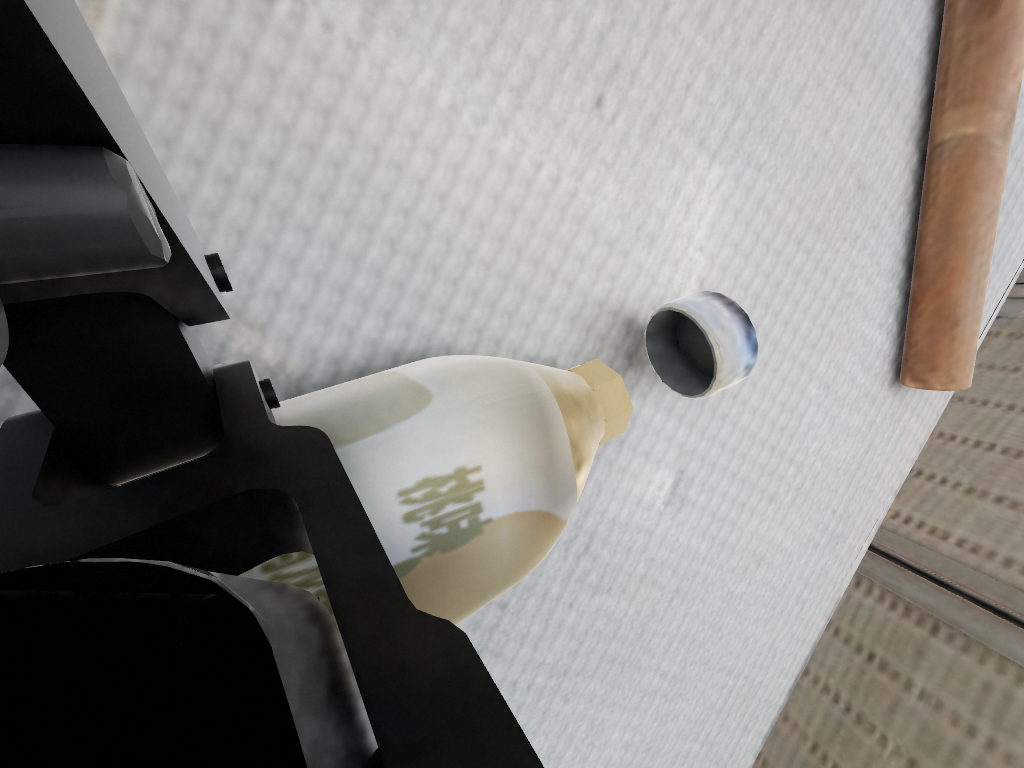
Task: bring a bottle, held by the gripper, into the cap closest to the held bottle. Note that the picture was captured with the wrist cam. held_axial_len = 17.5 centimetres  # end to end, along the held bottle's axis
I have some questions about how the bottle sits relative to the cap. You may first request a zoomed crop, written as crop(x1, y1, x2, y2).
crop(220, 198, 790, 768)
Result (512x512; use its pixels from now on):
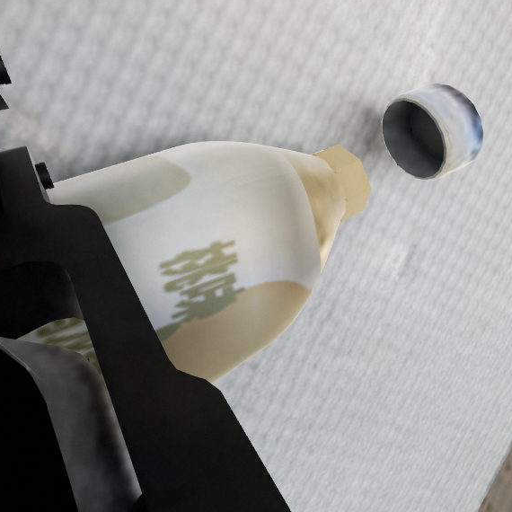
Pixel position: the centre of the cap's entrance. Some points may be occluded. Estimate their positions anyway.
(410, 140)
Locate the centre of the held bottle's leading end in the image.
(342, 178)
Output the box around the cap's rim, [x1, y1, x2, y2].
[382, 100, 444, 177]
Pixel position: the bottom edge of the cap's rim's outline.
(428, 177)
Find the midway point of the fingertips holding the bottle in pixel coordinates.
(41, 295)
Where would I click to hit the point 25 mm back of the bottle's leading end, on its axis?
(295, 200)
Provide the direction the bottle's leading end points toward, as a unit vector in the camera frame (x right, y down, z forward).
[0.83, -0.31, 0.45]
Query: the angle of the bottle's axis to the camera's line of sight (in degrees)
50.9 degrees
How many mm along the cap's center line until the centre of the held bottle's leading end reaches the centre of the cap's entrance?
25.7 mm
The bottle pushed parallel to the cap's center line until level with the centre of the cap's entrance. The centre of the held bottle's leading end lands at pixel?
(392, 157)
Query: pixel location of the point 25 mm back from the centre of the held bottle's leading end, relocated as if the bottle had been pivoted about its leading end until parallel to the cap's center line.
(288, 201)
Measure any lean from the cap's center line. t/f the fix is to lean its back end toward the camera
false
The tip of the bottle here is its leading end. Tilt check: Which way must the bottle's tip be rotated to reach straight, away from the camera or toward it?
The tip must be rotated 14.8° toward the camera.
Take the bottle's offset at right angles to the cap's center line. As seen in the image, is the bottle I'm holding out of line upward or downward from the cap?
downward
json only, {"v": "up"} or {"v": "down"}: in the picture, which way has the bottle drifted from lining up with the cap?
{"v": "down"}
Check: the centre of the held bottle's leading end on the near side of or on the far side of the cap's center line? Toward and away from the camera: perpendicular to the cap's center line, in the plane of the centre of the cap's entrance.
Far side
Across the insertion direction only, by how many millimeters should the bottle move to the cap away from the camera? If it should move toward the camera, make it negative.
-15.4 mm
